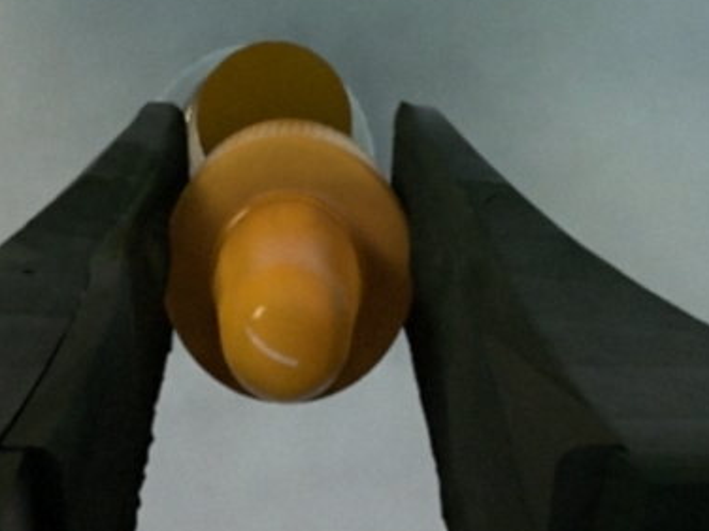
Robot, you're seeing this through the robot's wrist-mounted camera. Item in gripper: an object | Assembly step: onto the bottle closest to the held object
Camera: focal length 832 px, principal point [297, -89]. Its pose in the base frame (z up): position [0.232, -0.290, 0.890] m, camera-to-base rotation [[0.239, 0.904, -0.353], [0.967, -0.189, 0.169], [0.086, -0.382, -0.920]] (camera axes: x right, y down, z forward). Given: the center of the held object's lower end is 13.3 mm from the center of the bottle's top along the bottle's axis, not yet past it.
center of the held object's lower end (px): [289, 233]
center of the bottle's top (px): [274, 117]
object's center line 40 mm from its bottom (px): [286, 325]
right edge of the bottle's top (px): [352, 118]
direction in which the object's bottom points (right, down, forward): [0.00, 0.17, 0.99]
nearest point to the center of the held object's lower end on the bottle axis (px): [280, 103]
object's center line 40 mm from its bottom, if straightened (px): [321, 222]
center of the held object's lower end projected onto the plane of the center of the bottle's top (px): [282, 235]
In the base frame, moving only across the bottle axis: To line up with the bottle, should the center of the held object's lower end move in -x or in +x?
-x
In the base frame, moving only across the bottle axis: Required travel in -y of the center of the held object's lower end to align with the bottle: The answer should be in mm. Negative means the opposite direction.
-2.9
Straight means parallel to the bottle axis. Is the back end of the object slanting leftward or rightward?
It slants leftward.
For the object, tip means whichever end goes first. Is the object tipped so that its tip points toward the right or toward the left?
Its tip points toward the right.
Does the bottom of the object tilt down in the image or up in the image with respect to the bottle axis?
up
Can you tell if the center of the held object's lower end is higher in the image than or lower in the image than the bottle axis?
lower
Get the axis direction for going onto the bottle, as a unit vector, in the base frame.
[0.00, 0.00, -1.00]
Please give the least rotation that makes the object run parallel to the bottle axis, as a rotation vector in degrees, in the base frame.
[-8, -11, 0]
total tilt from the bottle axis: 14°
